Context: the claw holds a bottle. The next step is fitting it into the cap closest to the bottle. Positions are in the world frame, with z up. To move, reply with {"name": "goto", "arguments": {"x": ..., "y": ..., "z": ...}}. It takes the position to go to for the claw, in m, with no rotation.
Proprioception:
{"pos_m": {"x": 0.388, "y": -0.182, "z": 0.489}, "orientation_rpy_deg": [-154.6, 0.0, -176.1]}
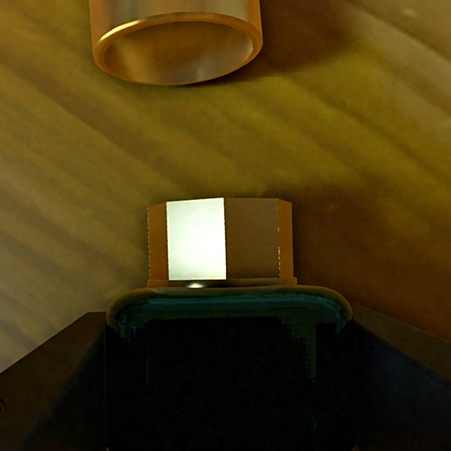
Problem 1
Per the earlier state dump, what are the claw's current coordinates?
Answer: {"x": 0.388, "y": -0.182, "z": 0.489}
